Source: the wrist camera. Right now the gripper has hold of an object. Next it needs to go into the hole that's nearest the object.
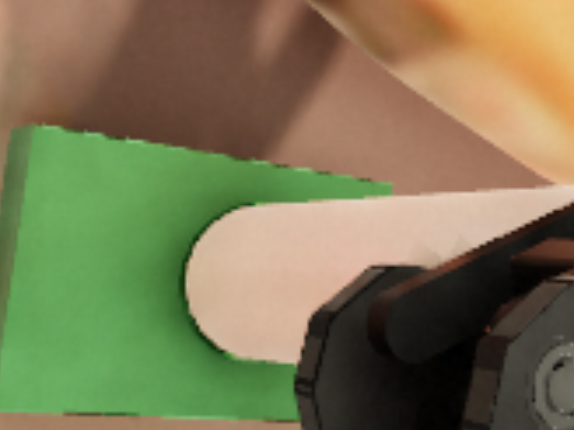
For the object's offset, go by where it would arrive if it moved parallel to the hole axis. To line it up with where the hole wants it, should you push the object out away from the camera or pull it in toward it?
Push out
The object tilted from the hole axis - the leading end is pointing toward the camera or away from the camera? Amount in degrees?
toward, 8°
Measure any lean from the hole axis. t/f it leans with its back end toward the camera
false
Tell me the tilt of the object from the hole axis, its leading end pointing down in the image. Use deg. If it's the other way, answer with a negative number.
+4
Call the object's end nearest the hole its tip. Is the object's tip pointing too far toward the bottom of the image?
Yes
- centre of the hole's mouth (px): [258, 281]
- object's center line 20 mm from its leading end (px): [303, 283]
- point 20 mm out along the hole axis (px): [298, 287]
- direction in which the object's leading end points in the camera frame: [-0.63, 0.05, 0.77]
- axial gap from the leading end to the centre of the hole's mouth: 3 mm
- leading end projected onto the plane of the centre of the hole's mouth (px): [246, 280]
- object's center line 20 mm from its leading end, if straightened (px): [290, 287]
